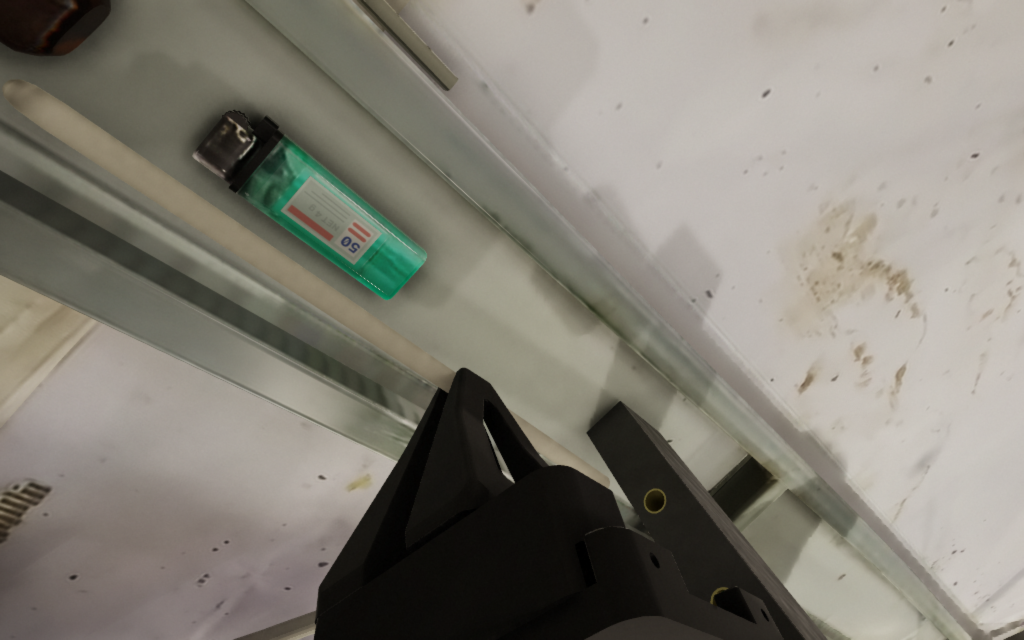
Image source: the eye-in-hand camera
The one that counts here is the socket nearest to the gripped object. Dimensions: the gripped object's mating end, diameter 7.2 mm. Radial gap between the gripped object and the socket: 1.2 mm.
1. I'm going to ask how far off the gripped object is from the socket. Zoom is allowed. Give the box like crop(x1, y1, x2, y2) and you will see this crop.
crop(520, 440, 670, 590)
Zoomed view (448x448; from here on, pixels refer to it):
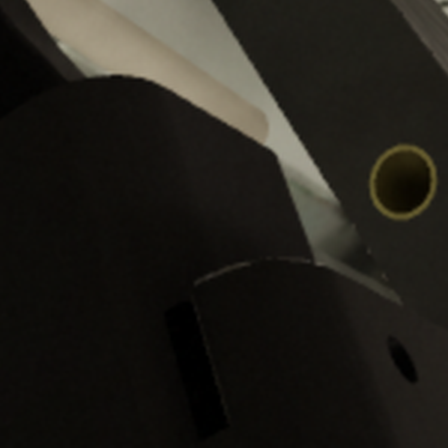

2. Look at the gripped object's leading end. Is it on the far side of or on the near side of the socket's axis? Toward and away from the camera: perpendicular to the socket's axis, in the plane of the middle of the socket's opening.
far side

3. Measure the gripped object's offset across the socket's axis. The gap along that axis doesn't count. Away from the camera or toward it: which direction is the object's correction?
Toward the camera.

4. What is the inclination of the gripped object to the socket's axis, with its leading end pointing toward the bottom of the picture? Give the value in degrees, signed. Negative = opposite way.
1.1

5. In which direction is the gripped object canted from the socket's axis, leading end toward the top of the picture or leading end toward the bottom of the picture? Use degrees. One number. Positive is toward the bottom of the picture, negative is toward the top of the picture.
1.1

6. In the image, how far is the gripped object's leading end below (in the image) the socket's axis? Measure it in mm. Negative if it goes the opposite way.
6.2

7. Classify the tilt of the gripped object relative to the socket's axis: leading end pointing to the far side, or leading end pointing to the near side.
near side

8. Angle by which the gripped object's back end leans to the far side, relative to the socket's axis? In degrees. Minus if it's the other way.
1.6

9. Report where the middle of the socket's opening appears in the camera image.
[402, 181]

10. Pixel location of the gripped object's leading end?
[250, 133]

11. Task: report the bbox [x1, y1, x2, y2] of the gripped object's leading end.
[229, 109, 271, 158]

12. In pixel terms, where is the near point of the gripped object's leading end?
[267, 144]

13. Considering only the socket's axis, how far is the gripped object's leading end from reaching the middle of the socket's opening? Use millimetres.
31.4 mm

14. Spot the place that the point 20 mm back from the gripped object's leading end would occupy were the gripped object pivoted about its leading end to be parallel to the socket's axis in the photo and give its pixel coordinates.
[166, 80]

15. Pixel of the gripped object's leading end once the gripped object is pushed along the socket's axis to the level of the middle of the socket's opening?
[366, 207]

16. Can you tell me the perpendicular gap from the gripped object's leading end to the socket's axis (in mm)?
7.0
